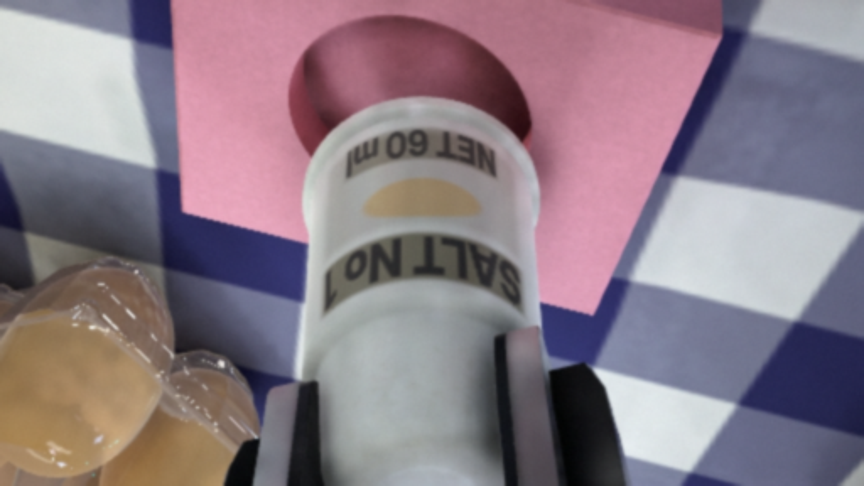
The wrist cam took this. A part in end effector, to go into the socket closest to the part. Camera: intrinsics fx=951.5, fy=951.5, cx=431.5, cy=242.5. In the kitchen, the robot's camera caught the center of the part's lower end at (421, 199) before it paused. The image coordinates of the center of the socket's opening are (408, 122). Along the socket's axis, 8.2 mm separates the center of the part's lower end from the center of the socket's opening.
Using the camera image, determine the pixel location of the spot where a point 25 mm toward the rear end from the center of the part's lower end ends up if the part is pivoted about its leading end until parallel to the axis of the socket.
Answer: (393, 295)

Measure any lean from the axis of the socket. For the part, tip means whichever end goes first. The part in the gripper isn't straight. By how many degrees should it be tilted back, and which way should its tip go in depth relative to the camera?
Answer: 12°, tip toward the camera

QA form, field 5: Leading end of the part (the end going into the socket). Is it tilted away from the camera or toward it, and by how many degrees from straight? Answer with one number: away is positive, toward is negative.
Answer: 12°

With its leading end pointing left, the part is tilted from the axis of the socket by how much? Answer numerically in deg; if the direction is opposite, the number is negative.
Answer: 9

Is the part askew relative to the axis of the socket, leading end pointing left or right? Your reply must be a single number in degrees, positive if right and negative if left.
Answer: -9

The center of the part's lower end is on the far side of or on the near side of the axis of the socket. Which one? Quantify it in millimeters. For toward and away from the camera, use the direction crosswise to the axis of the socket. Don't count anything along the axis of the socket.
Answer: 10 mm to the far side

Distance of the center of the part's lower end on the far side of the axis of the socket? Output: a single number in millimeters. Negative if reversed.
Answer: 10

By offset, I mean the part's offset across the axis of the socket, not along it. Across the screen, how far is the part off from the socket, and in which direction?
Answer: 7 mm to the right

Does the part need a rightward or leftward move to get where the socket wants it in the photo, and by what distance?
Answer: Leftward, 7 mm

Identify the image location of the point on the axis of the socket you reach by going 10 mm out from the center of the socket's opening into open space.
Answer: (397, 156)

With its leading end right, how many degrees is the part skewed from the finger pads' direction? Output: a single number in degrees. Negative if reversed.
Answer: 0

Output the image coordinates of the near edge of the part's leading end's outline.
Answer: (449, 97)

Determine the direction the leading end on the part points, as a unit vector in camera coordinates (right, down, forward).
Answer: [-0.02, -0.60, 0.80]

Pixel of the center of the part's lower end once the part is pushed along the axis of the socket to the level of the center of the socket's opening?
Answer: (429, 171)
